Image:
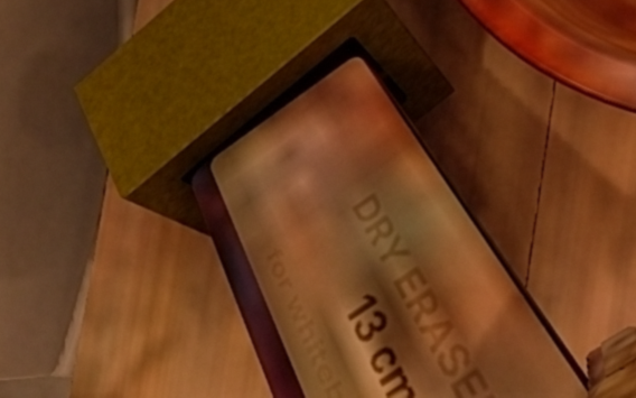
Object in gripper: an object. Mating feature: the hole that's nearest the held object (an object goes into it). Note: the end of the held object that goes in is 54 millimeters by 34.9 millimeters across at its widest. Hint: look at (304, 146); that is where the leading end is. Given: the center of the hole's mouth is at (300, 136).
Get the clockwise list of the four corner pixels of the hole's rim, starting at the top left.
(177, 179), (352, 35), (409, 98), (256, 219)
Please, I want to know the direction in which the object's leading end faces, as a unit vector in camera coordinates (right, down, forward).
[-0.39, -0.68, 0.62]
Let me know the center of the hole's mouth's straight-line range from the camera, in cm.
21.2 cm
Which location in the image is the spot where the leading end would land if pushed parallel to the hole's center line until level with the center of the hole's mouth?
(298, 136)
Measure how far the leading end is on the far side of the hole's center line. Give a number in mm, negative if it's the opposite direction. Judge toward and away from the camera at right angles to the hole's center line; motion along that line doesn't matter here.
0
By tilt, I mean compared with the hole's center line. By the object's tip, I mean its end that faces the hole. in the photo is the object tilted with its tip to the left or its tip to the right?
right
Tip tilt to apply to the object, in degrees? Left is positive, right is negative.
+3°
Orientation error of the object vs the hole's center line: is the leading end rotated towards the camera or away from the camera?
away
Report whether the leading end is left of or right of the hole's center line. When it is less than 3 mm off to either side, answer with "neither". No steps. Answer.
neither
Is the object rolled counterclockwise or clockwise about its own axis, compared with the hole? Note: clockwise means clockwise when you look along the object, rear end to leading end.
clockwise
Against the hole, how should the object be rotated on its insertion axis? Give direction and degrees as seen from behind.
Anticlockwise 4°
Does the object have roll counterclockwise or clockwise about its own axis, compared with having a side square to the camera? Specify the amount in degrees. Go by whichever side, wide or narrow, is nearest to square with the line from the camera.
counterclockwise, 11 degrees
